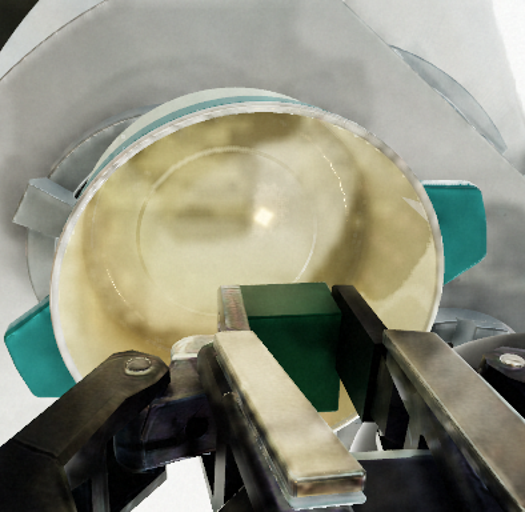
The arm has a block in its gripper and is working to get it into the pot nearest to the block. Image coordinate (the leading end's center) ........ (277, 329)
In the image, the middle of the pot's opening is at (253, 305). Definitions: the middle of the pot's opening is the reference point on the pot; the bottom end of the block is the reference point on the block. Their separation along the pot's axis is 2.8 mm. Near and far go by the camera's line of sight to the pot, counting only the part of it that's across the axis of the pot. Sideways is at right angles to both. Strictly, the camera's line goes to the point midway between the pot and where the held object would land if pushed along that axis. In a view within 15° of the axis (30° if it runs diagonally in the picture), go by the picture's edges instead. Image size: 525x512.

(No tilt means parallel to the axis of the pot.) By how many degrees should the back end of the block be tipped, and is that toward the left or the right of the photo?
2°, toward the right.
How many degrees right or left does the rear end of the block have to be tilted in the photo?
2° right.
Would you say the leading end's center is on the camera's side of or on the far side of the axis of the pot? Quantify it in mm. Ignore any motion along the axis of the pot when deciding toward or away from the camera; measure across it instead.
far side, 9.7 mm
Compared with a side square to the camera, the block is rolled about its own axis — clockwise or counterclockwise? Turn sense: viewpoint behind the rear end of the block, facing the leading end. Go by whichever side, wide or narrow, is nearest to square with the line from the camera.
clockwise
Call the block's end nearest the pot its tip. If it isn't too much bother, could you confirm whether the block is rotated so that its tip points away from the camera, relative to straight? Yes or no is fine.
Yes
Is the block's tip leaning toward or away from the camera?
It's leaning away from the camera.
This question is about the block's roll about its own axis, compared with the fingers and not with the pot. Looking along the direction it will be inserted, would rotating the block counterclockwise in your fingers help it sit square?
No
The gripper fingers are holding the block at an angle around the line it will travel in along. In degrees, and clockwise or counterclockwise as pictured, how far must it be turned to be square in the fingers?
3 degrees, clockwise
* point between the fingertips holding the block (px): (283, 315)
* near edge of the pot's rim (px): (182, 127)
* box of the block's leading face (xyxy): [230, 280, 326, 375]
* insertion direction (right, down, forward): [-0.11, -0.41, 0.91]
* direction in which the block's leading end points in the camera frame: [-0.05, -0.36, 0.93]
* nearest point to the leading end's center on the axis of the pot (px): (255, 310)
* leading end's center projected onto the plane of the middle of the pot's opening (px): (275, 325)
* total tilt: 5°
